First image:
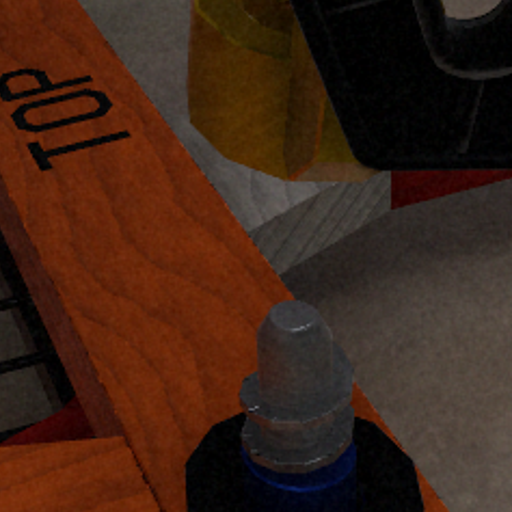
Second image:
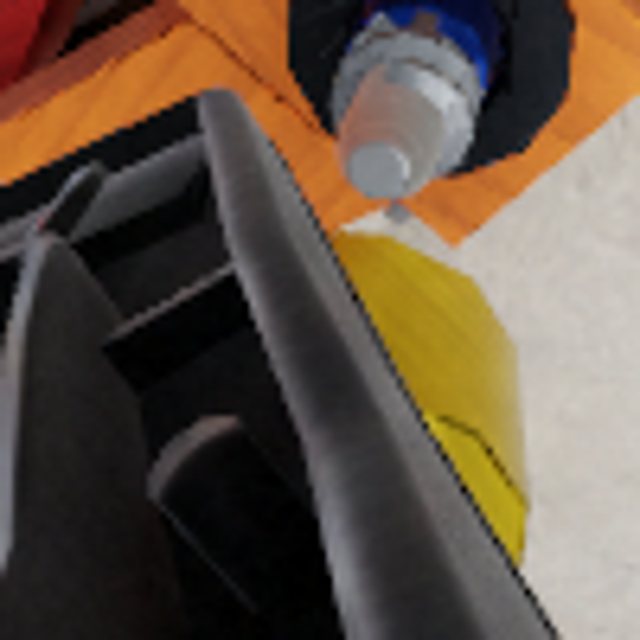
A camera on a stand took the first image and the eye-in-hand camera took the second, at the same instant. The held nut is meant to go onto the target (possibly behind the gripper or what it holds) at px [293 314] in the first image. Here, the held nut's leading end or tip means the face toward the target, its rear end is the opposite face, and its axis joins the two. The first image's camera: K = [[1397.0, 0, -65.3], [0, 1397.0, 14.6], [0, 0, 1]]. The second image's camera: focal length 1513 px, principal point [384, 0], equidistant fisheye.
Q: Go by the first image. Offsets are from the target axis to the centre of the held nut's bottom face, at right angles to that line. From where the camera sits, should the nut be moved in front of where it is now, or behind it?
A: behind
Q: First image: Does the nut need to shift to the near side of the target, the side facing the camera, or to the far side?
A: far
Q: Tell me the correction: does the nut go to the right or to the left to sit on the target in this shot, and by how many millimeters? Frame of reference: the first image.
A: To the left, 2 millimeters
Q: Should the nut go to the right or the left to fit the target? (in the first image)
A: It should go to the left.
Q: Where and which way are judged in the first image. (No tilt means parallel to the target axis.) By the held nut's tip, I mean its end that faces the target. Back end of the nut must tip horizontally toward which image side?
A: Left
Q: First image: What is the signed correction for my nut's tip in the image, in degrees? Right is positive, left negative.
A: 6°
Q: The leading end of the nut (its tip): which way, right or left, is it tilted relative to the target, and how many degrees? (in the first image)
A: Left, 6°
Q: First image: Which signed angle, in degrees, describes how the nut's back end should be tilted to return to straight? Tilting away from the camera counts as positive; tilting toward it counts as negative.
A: +7°
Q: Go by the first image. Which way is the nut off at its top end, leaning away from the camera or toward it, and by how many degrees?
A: Toward the camera, 7°
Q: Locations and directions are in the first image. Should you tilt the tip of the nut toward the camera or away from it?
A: toward
